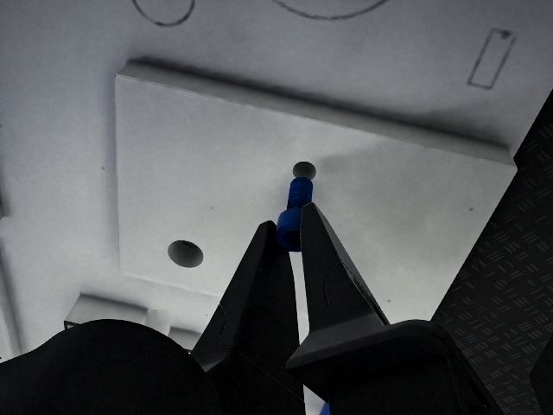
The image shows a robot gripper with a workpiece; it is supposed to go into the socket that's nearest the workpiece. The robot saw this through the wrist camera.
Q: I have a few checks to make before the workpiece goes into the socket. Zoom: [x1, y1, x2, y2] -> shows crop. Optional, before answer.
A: [210, 140, 350, 280]
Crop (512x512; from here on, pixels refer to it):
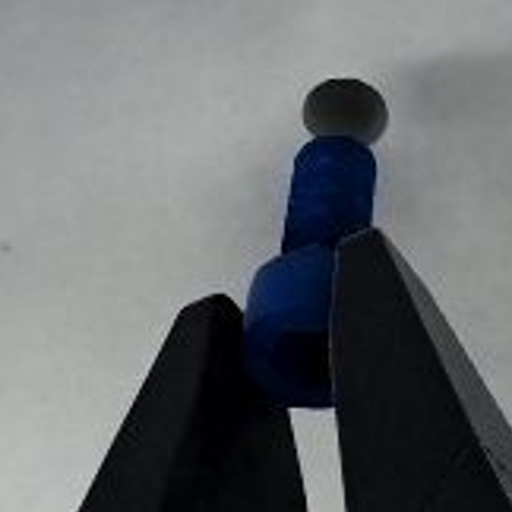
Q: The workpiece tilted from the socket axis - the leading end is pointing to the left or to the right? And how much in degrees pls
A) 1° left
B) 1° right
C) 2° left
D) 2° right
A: C
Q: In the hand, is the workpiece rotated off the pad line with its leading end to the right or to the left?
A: right
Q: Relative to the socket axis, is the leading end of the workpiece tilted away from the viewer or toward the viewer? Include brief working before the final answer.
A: If it were straight, the workpiece would be seen about 35° from end-on
It's seen about 38° from end-on
Its rear end leans 38 - 35 = 3° away from the viewer, so its leading end points toward the viewer
Answer: toward
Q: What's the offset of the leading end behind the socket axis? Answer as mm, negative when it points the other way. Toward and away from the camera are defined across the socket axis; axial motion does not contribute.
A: -2.5
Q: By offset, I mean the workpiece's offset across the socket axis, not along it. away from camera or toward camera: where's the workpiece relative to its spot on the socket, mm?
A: toward camera, 2.5 mm
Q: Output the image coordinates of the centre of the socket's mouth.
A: (345, 115)
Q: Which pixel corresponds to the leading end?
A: (335, 164)
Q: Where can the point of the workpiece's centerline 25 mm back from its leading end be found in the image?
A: (314, 334)
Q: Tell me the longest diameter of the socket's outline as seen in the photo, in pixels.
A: 85 px
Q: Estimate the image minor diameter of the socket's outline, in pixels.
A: 70 px
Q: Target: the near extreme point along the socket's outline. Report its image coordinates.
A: (351, 79)
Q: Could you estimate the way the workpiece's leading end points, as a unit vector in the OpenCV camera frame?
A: [0.12, -0.65, 0.75]
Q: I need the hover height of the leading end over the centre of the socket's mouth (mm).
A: 12.8 mm
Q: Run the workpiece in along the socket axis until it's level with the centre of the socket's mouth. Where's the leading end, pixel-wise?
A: (347, 95)
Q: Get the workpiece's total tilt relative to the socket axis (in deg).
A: 4°
